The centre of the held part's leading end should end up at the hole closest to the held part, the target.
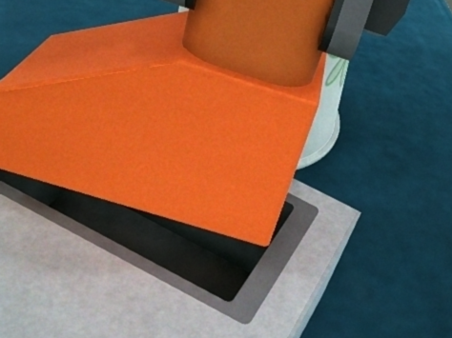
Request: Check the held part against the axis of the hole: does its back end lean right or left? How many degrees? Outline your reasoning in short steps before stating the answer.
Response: Leading end at [149, 169]
30 mm back along its center line: [172, 58]
If it were straight, that would be at [160, 70]
The difference has a component of 10.5 px right
At about 4.85 px/mm, that's 10.5 / 4.85 = 2.2 mm
Its back end leans asin(2.2 / 30) = 4° that way, so its leading end points left
=> 4° right
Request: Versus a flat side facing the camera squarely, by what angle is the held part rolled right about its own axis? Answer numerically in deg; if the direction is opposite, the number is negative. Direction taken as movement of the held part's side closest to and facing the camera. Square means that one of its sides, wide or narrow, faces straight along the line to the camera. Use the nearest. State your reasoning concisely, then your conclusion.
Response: Across its leading end, its midline runs from [17, 129] to [276, 207]
Square to the camera, that would run from [9, 141] to [277, 195]
So it's rolled about 9° left
=> -9
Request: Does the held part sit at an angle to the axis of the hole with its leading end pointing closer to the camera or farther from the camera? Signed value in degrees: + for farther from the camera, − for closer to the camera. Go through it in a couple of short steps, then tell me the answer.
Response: If it were straight, the held part would be seen about 44° from end-on
It's seen about 55° from end-on
Its back end leans 55 - 44 = 11° farther from the camera, so its leading end points closer to the camera
=> -11
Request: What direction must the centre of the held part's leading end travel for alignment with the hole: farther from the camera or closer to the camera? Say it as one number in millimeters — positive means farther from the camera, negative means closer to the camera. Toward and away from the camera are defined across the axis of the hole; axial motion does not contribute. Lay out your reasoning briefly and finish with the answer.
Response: Leading end at [149, 169], hole at [145, 188]
Gap along the axis ≈ 5.2 mm
Pushed straight in, it lands at [148, 184]
Its miss has a component of 4.5 px farther from the camera
Scale that way ≈ 2.99 px/mm
Offset = 4.5 / 2.99 = 1.5 mm
=> -1.5
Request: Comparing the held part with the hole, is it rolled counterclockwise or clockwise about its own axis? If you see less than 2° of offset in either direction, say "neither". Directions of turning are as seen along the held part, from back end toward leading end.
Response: counterclockwise
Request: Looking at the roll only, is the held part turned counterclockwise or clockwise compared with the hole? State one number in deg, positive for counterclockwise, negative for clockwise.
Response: 16
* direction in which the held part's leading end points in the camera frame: [-0.29, 0.78, 0.56]
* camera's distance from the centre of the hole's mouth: 16.7 cm
